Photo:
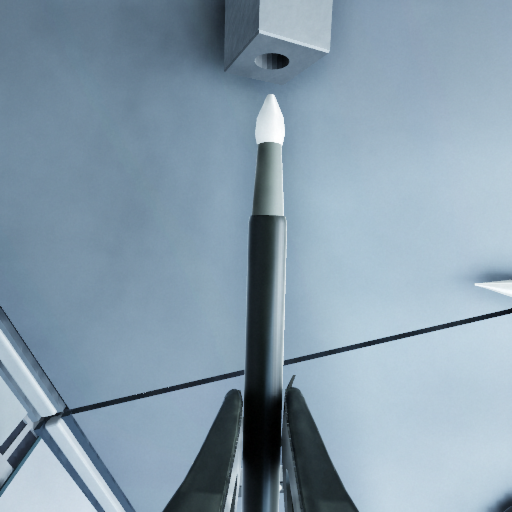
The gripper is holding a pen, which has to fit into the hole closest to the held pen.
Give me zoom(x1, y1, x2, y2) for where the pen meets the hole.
zoom(180, 0, 410, 230)
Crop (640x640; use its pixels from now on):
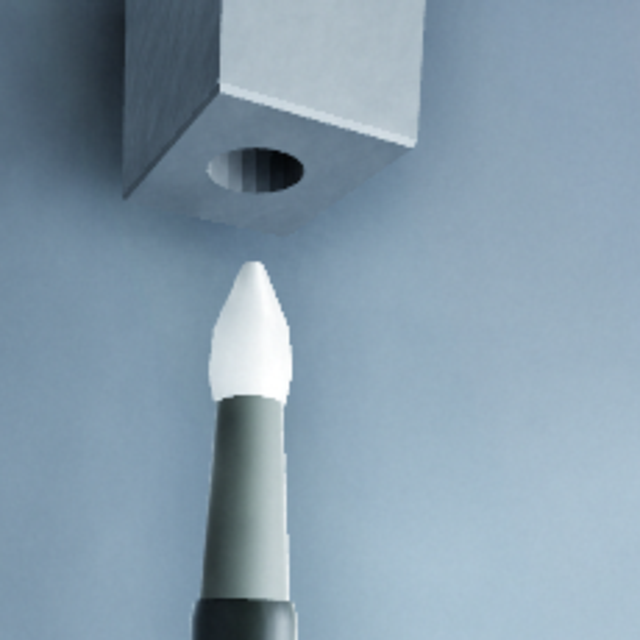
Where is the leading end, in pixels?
[252, 266]
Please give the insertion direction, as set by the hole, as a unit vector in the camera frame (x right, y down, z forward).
[0.03, -0.99, -0.12]
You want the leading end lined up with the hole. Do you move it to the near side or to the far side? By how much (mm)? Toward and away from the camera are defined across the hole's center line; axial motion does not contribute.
0 mm
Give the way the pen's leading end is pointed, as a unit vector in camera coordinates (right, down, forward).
[0.02, -1.00, -0.06]
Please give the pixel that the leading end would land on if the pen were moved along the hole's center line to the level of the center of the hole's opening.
[256, 170]
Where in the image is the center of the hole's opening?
[255, 171]
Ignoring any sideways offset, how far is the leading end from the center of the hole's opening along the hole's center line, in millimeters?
9 mm
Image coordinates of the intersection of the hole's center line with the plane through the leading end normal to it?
[252, 267]
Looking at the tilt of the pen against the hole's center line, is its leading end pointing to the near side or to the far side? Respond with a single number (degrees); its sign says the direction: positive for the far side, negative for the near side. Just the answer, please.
3.7
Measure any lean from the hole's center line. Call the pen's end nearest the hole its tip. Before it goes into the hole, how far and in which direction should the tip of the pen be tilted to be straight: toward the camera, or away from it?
3.7° toward the camera
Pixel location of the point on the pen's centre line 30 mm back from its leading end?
[244, 581]
